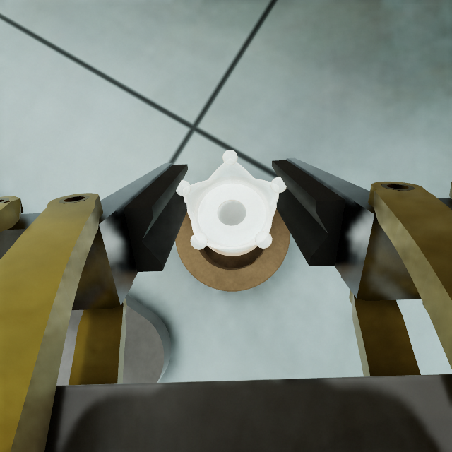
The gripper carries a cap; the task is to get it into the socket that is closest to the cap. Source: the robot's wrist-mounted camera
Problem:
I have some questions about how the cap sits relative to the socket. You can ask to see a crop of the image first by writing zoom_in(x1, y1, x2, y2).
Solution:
zoom_in(150, 160, 290, 300)
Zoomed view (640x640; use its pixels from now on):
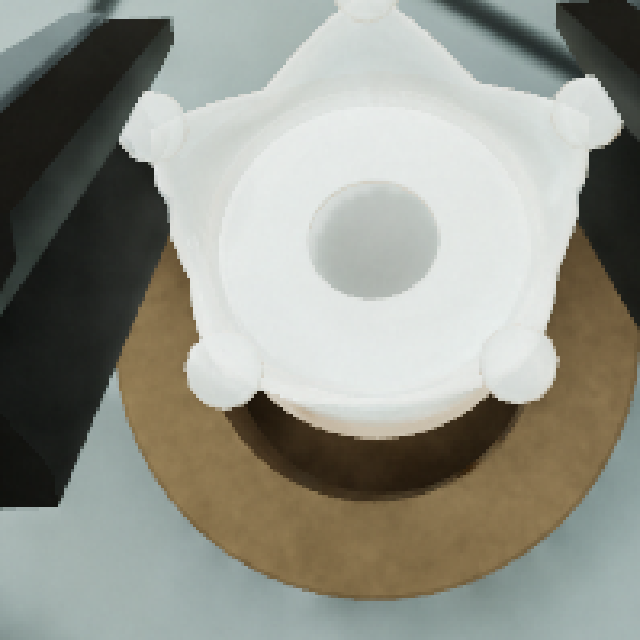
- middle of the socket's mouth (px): (370, 329)
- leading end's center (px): (377, 287)
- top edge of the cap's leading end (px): (378, 149)
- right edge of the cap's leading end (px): (532, 287)
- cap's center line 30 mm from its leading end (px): (367, 177)
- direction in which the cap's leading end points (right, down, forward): [0.06, 0.35, 0.93]
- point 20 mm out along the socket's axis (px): (357, 314)
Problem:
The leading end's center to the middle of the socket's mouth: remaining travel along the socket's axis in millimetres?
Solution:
Unclear when looking along the axis: about 0 to 15 mm. A side view would settle it.
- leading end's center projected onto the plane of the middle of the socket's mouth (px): (382, 296)
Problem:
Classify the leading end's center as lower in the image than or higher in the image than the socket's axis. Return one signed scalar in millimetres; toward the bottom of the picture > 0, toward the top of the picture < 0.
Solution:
-4.4
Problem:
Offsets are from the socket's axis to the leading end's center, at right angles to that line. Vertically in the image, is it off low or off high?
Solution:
High
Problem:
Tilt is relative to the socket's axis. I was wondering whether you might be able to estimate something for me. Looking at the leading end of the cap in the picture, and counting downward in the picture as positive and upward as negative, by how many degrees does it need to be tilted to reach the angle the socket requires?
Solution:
-14°
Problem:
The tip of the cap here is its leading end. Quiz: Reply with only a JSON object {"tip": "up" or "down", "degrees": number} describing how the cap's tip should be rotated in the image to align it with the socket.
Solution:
{"tip": "up", "degrees": 14}
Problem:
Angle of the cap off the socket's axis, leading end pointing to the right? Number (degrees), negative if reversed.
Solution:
-2
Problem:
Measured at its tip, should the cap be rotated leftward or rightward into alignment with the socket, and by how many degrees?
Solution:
Rightward, 2°
